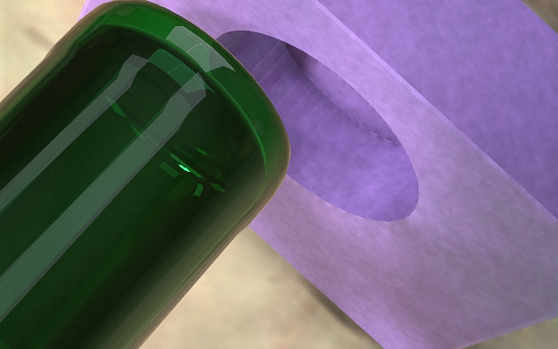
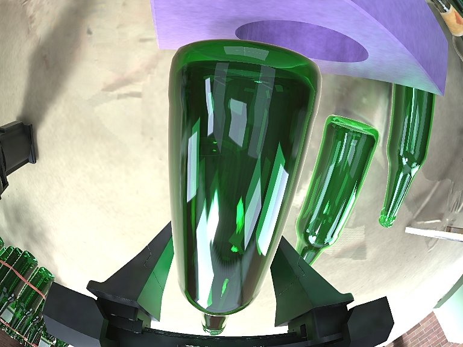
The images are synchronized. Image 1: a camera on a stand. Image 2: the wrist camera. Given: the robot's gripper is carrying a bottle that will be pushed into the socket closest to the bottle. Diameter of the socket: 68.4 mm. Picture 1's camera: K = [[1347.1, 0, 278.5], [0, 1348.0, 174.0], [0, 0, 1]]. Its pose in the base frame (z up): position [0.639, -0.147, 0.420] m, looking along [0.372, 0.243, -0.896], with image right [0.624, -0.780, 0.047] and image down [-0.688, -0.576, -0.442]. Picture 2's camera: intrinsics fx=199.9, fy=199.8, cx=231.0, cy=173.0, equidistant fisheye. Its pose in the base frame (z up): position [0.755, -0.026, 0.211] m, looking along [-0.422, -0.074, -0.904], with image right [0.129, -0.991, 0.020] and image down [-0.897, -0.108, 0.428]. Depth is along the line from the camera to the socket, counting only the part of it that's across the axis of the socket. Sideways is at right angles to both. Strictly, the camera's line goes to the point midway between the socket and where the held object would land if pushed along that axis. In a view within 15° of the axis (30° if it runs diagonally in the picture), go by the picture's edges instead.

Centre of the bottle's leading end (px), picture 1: [200, 84]
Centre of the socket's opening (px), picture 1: [310, 129]
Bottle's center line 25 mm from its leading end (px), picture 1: [137, 151]
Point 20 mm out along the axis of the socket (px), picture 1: [264, 183]
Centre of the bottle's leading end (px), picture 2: [248, 53]
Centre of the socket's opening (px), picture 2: [301, 44]
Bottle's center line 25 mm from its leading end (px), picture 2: [242, 107]
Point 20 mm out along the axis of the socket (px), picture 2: [296, 80]
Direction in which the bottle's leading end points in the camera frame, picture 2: [0.11, -0.90, -0.43]
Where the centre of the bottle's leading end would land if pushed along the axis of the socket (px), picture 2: [252, 28]
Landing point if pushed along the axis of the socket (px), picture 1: [230, 52]

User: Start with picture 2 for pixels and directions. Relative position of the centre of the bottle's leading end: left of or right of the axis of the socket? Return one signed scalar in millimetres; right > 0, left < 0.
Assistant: -24

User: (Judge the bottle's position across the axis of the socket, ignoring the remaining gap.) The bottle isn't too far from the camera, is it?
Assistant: No, it isn't.

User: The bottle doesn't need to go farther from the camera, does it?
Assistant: Yes, it does.

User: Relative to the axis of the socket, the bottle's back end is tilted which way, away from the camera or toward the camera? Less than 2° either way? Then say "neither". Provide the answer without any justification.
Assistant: neither
